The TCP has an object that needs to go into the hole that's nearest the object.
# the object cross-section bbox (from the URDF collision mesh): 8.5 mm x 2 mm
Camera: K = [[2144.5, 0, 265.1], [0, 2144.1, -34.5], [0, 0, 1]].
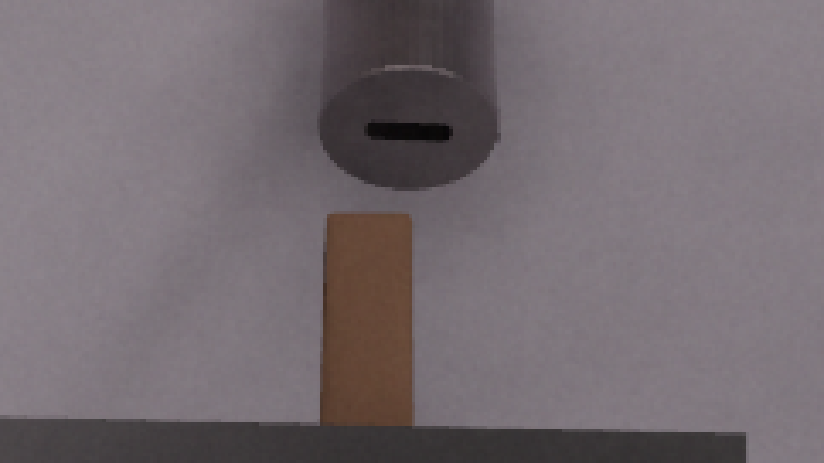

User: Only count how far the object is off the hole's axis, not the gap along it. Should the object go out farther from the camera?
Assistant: Yes
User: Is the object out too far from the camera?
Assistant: No
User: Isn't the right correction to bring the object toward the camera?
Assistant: No
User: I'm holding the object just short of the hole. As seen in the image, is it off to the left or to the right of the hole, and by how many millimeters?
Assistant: To the left, 4.0 mm
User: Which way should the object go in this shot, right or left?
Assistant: It should go right.
